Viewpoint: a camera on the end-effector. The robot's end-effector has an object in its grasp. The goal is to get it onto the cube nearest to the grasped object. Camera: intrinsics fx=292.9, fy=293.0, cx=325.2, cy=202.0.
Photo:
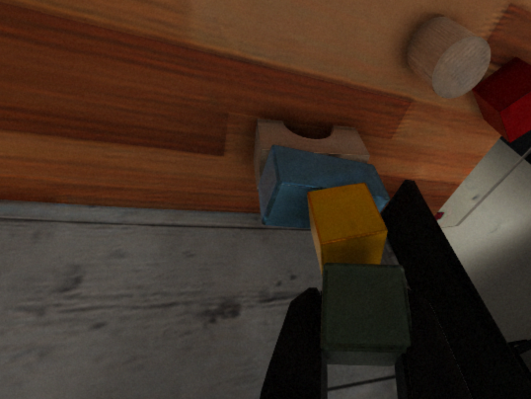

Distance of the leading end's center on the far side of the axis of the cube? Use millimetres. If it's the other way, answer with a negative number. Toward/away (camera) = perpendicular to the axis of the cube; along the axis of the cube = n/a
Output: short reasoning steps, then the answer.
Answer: Leading end at (358, 278), cube at (353, 256)
Gap along the axis ≈ 11.1 mm
Pushed straight on, it lands at (350, 255)
Its miss has a component of 2.1 px towards the camera
Scale that way ≈ 1.2 px/mm
Offset = 2.1 / 1.2 = 1.8 mm
Answer: -1.8
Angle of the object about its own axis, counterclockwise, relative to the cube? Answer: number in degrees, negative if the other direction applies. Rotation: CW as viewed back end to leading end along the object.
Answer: -3
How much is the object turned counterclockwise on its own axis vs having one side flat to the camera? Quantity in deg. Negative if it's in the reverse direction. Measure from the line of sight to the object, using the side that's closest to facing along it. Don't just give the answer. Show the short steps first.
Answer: Across its leading end, its midline runs from (322, 277) to (395, 280)
Square to the camera, that would run from (322, 279) to (395, 278)
So it's rolled about 8° clockwise
Answer: -8
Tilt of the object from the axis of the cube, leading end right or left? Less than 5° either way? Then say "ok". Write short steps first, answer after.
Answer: Leading end at (358, 278)
20 mm back along its center line: (361, 332)
If it were straight, that would be at (375, 328)
The difference has a component of 14.9 px left
At about 2.82 px/mm, that's 14.9 / 2.82 = 5.3 mm
Its back end leans asin(5.3 / 20) = 15° that way, so its leading end points right
Answer: right
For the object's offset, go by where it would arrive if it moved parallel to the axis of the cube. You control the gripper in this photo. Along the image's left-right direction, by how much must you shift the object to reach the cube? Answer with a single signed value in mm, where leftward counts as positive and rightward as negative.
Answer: -0.8 mm
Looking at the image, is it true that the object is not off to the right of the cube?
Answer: Yes
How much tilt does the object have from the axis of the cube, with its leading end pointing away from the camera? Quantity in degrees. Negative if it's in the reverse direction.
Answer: -2
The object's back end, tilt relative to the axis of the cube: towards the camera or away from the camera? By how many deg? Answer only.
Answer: 2° away
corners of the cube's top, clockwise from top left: (319, 244), (389, 230), (380, 266), (322, 279)
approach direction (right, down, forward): [-0.22, -0.72, 0.66]
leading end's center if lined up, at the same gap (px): (361, 279)
